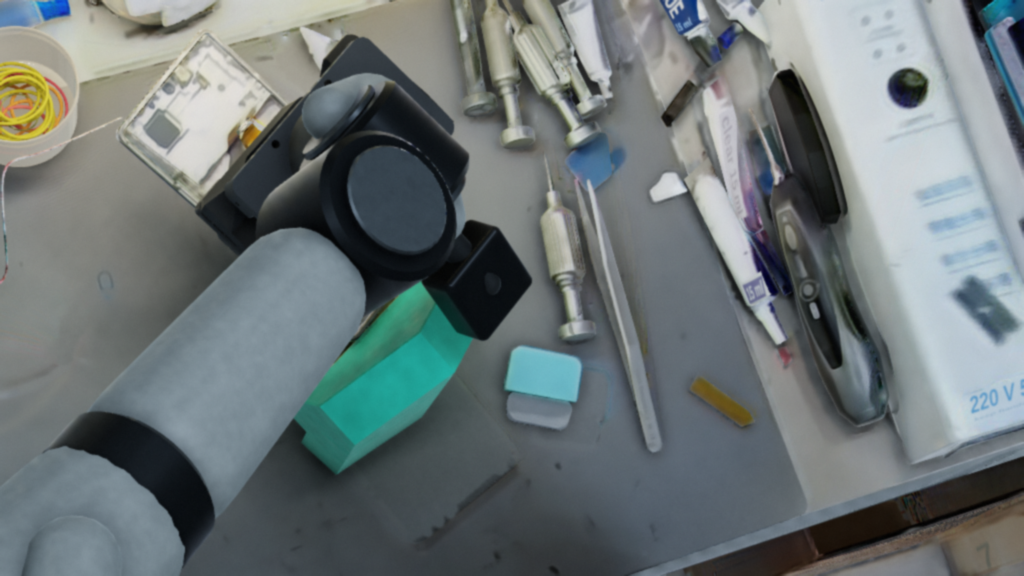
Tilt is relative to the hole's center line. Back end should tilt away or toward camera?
toward
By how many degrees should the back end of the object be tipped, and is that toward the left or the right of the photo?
7°, toward the right.
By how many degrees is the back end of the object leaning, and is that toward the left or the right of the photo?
7°, toward the left.
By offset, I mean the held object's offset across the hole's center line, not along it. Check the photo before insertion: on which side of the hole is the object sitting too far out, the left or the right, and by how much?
The right, 21.5 mm
